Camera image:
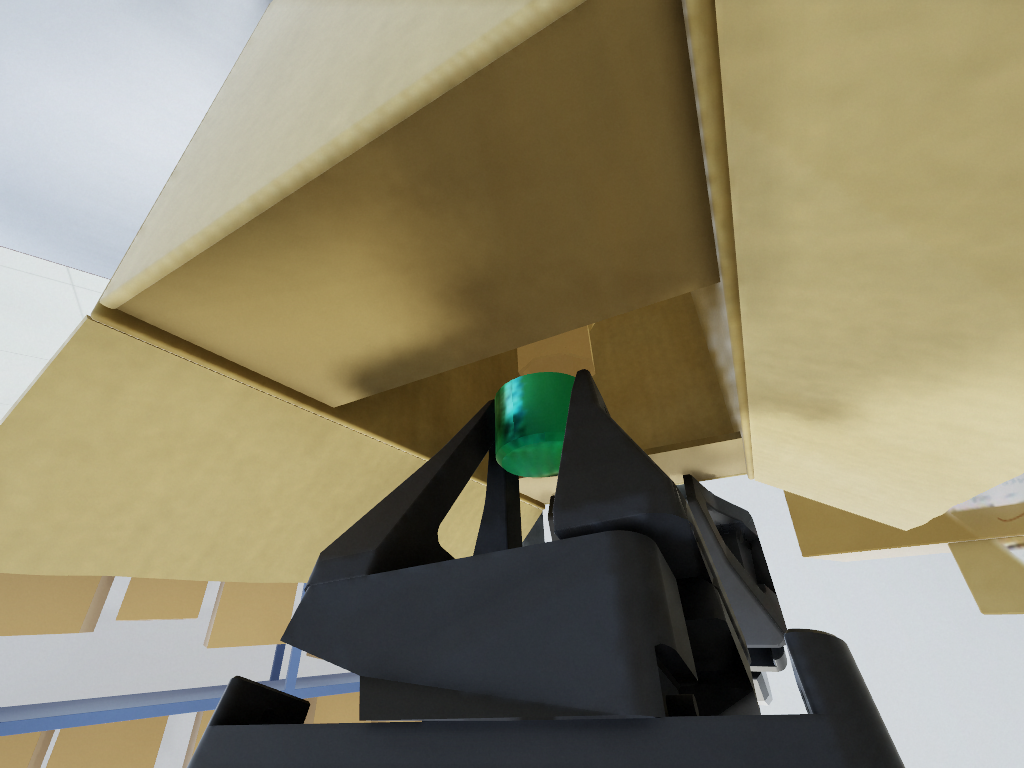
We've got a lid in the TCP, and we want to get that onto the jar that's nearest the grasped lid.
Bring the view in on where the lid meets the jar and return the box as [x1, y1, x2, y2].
[440, 340, 640, 540]
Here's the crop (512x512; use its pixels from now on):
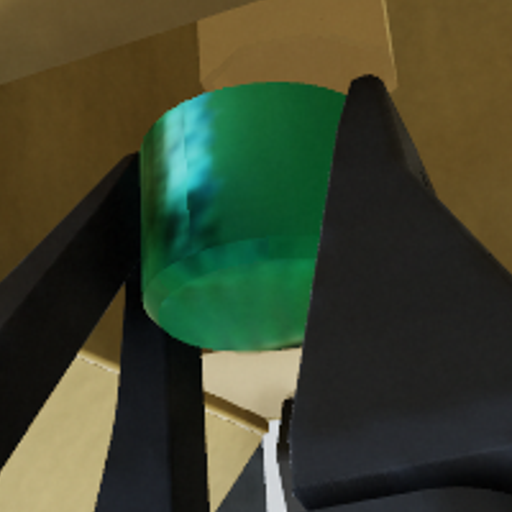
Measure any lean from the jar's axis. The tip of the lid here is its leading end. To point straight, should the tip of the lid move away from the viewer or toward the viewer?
toward
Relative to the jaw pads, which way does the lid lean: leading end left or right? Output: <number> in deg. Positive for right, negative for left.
0
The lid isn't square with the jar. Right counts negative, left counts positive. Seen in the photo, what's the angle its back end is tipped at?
-2°
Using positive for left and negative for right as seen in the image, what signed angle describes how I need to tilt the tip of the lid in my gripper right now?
-2°
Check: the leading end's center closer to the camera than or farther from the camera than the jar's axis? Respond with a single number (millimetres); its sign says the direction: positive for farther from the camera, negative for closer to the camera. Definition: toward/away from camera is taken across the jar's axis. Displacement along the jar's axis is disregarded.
3
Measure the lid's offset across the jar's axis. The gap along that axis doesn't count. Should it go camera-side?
Yes.
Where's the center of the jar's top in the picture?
x=300, y=85
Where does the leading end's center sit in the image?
x=259, y=150
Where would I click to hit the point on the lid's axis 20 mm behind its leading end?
x=274, y=287
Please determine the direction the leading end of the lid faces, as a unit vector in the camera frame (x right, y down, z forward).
[-0.06, -0.82, 0.56]
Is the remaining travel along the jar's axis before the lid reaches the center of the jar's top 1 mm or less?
No
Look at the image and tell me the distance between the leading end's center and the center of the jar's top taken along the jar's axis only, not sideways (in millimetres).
8 mm
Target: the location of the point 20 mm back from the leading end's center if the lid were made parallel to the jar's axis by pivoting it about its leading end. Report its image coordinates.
x=269, y=293
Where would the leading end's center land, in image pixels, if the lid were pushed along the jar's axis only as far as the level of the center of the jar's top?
x=255, y=100
